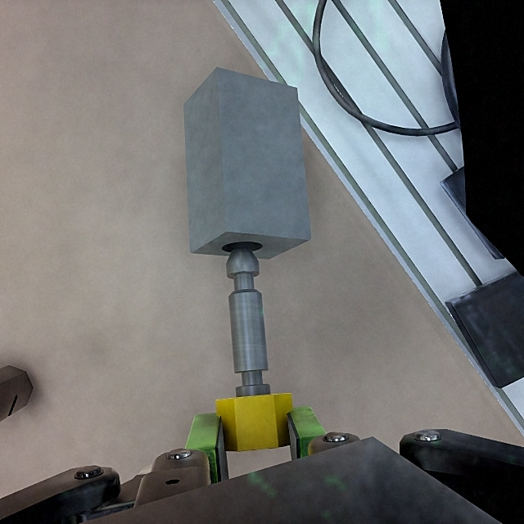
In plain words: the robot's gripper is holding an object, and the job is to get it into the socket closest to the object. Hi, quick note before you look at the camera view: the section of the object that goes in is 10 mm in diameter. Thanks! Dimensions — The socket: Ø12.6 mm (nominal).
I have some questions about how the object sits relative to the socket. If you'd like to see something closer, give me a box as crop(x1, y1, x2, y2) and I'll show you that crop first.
crop(160, 240, 320, 400)
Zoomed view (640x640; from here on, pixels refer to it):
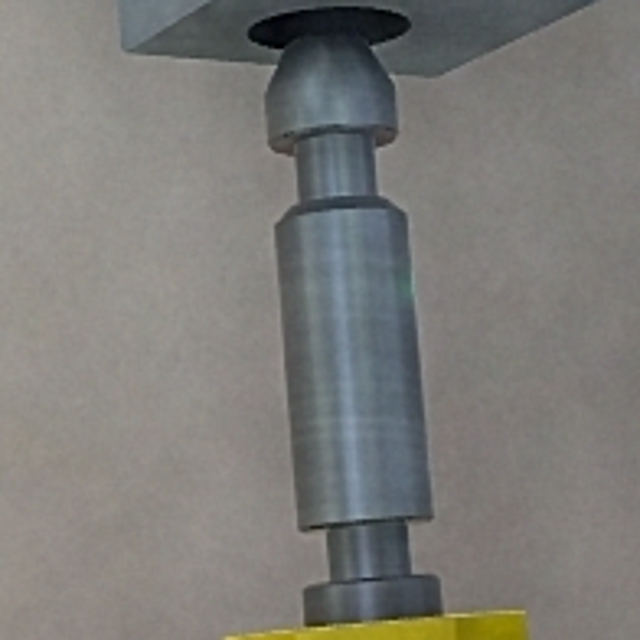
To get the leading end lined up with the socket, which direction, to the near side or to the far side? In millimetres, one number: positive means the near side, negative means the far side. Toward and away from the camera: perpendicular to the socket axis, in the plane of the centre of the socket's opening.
-2
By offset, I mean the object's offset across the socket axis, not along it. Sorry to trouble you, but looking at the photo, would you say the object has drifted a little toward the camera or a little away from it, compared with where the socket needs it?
toward
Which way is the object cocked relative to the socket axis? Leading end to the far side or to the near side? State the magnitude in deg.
1° to the near side
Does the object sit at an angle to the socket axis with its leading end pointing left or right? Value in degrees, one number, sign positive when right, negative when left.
-1
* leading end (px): (325, 42)
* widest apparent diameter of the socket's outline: 165 px
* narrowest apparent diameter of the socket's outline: 44 px
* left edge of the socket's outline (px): (246, 35)
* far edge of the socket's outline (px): (330, 51)
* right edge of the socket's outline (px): (411, 24)
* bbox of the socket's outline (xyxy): [246, 6, 411, 51]
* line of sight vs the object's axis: 76°
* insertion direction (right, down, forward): [-0.07, -0.97, 0.24]
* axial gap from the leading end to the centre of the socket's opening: 2 mm
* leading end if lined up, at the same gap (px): (330, 50)
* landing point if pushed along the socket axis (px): (323, 21)
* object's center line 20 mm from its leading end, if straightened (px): (341, 304)
